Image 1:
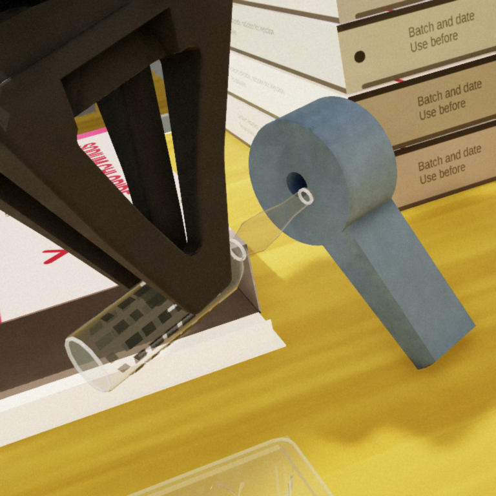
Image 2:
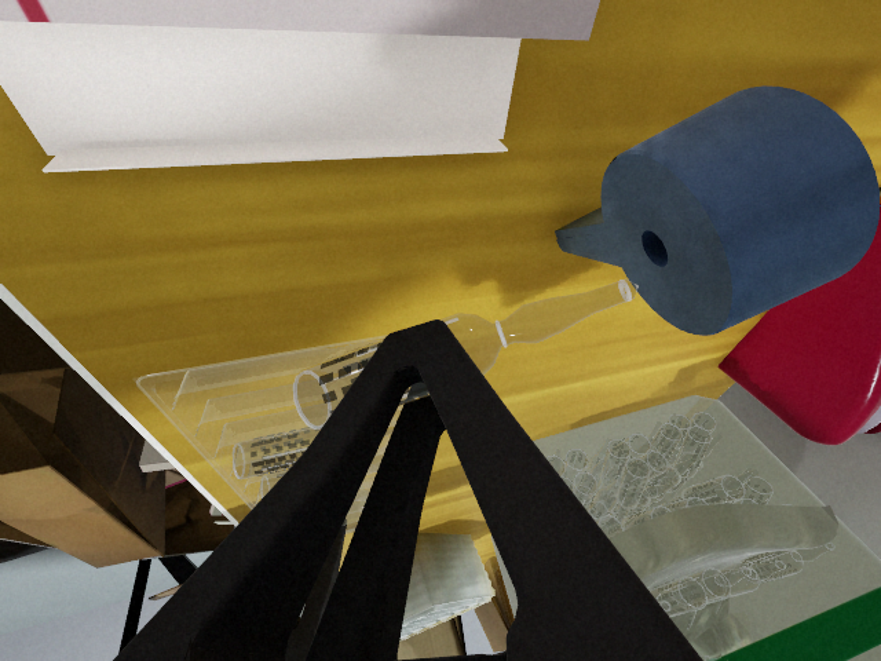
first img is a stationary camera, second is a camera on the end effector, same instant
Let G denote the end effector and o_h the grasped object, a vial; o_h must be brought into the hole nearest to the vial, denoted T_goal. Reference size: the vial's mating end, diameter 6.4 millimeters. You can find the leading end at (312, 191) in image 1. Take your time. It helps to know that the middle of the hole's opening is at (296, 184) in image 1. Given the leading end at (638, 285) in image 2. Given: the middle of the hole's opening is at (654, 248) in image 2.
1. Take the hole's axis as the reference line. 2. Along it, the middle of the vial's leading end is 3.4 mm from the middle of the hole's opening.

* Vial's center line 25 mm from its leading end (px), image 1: (253, 236)
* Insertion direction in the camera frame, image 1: [0.69, -0.41, 0.60]
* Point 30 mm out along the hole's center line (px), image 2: (520, 315)
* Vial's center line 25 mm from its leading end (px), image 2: (529, 323)
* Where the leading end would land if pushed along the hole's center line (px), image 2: (653, 278)
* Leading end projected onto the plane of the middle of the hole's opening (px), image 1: (319, 186)

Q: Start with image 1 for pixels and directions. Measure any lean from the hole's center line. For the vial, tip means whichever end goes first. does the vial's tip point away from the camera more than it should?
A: no

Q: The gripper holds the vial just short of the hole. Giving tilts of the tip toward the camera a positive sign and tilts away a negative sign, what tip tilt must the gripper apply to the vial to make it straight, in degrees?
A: -4.9°

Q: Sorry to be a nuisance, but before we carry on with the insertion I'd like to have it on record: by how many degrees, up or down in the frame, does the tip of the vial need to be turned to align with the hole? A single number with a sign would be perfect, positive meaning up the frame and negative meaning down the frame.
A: -6.1°

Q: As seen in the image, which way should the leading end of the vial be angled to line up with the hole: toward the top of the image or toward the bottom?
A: bottom

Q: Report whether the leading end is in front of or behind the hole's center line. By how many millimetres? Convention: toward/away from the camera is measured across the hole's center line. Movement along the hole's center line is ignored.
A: 8 mm in front

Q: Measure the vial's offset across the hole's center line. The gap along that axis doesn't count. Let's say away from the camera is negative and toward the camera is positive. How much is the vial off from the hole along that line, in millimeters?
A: +8 mm

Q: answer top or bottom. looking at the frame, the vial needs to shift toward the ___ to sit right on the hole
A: top

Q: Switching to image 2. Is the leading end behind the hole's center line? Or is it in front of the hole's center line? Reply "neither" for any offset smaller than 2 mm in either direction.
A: Behind

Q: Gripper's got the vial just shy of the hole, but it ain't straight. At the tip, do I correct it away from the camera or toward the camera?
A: Away

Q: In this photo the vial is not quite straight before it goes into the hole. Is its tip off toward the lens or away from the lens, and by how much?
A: Toward the lens, 3.3°
